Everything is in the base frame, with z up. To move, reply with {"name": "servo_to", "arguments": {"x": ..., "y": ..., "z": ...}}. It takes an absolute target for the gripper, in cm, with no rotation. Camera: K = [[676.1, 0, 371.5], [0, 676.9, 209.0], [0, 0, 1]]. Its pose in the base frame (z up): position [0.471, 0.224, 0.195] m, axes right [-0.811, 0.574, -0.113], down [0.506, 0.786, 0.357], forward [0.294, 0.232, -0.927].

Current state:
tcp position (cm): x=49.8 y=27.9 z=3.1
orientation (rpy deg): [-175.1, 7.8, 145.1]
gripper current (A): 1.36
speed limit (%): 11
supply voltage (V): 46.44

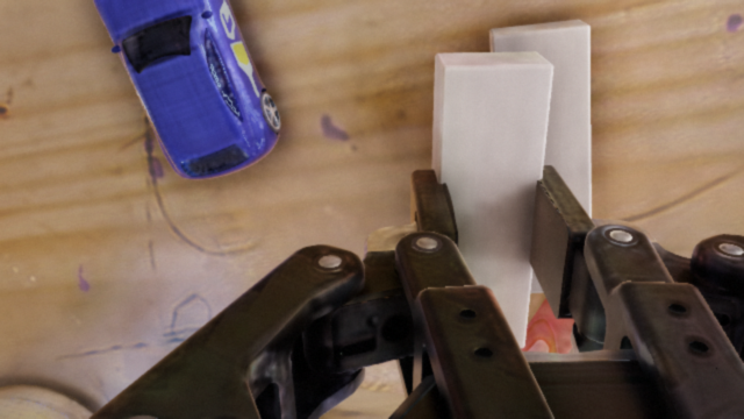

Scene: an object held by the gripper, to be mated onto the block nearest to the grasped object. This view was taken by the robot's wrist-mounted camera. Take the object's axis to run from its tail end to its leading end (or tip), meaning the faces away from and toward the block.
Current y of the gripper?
27.9 cm
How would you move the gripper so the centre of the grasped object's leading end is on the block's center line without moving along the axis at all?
{"name": "servo_to", "arguments": {"x": 48.1, "y": 28.7, "z": 3.1}}
